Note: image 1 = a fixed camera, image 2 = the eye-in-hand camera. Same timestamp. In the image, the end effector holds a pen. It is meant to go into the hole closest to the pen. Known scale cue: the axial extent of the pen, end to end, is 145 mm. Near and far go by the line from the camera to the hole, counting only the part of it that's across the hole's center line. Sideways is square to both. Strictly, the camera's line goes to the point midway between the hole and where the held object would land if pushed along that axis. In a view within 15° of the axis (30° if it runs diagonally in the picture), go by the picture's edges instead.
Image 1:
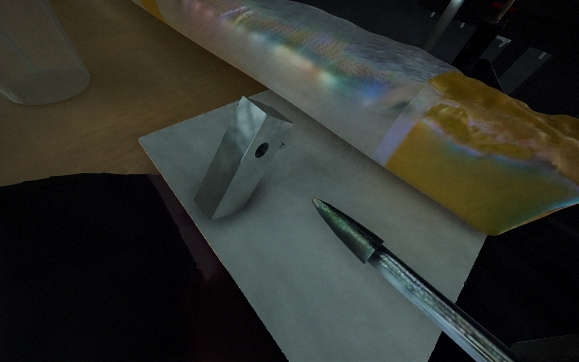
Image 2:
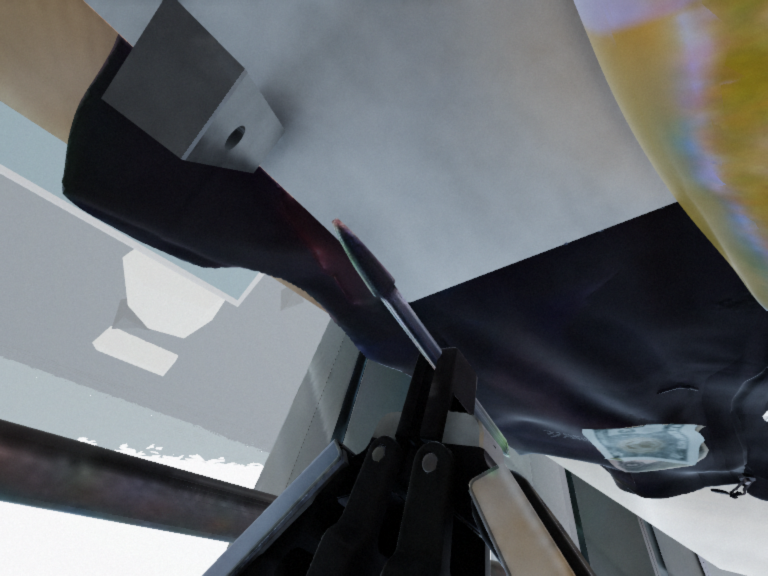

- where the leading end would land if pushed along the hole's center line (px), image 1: (261,153)
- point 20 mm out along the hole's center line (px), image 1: (293,177)
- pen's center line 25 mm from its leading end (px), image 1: (364,243)
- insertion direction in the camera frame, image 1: [-0.71, -0.63, 0.33]
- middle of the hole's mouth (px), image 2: (235,138)
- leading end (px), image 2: (333,219)
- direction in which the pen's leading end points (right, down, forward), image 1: [-0.64, -0.55, 0.54]

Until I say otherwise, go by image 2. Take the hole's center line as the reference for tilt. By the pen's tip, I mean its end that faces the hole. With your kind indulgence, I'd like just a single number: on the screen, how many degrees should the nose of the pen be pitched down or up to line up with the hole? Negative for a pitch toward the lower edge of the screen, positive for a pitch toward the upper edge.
-12°
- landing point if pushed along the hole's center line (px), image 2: (239,136)
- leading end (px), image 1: (313,199)

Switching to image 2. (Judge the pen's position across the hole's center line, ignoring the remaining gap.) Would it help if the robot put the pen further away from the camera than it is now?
No
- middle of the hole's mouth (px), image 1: (261,150)
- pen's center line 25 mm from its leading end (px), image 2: (378,278)
